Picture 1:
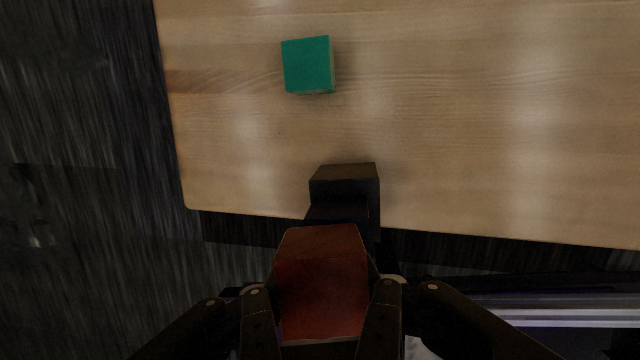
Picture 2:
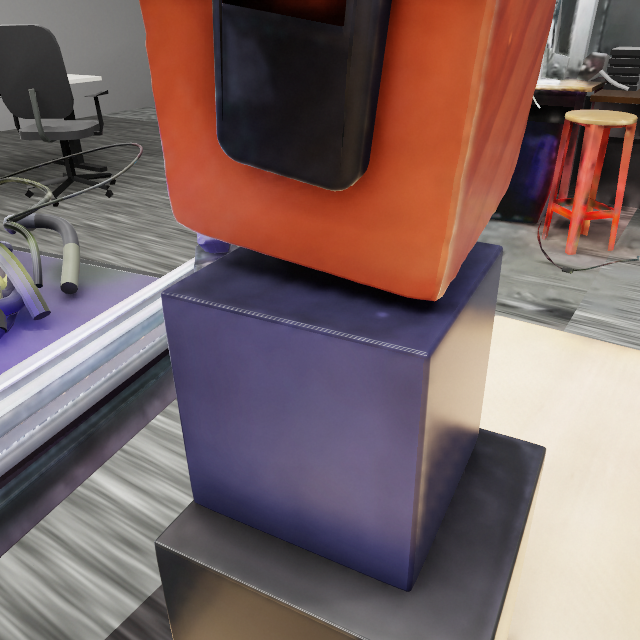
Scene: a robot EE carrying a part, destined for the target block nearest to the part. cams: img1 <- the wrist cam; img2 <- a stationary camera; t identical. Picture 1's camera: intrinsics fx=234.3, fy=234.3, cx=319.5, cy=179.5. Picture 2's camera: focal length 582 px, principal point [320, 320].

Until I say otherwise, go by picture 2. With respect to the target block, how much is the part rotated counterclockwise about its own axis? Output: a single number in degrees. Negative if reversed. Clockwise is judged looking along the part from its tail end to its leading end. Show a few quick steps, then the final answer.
Across its leading end, its midline runs from [246, 176] to [481, 237]
Matched to the target block, that would run from [247, 176] to [480, 238]
So it's rolled about 1° counterclockwise
=> 1
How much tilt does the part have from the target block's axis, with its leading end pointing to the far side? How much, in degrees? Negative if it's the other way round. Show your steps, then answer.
If it were straight, the part would be seen about 74° from end-on
It's seen about 63° from end-on
Its tail end leans 74 - 63 = 11° to the near side, so its leading end points to the far side
=> 11
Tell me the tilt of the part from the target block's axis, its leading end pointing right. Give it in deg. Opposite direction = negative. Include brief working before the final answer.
Leading end at [354, 204]
10 mm back along its center line: [358, 156]
If it were straight, that would be at [355, 153]
The difference has a component of 2.7 px right
At about 5.33 px/mm, that's 2.7 / 5.33 = 0.5 mm
Its tail end leans asin(0.5 / 10) = 3° that way, so its leading end points left
=> -3
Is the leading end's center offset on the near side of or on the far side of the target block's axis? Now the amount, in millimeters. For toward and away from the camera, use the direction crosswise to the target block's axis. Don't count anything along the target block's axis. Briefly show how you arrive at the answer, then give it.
Picture 2: leading end at [354, 204], target block at [345, 265]
Picture 1: leading end at [324, 257], target block at [337, 247]
Let g be the gap along the axis, d the offset away from picture 2's camera, and s the offset to the right in picture 2
s ≈ 1.7 mm
In picture 2 it looks 11.9 mm out along the axis: 0.93 g + 0.38 d = 11.9
In picture 1 it looks -8.4 mm across the axis (right is positive): -0.8 d - 0.6 s = -8.4
Solving: g = 9.0 mm, d = 9.2 mm
=> 9.2 mm to the far side
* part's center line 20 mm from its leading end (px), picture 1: [324, 271]
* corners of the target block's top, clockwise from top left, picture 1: [302, 218], [369, 218], [370, 276], [309, 273]
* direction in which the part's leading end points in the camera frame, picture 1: [0.02, -0.15, 0.99]
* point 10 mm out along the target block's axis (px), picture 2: [345, 214]
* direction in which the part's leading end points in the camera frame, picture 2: [-0.02, 0.78, 0.62]
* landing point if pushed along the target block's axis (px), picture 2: [354, 248]
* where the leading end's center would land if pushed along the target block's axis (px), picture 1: [325, 250]
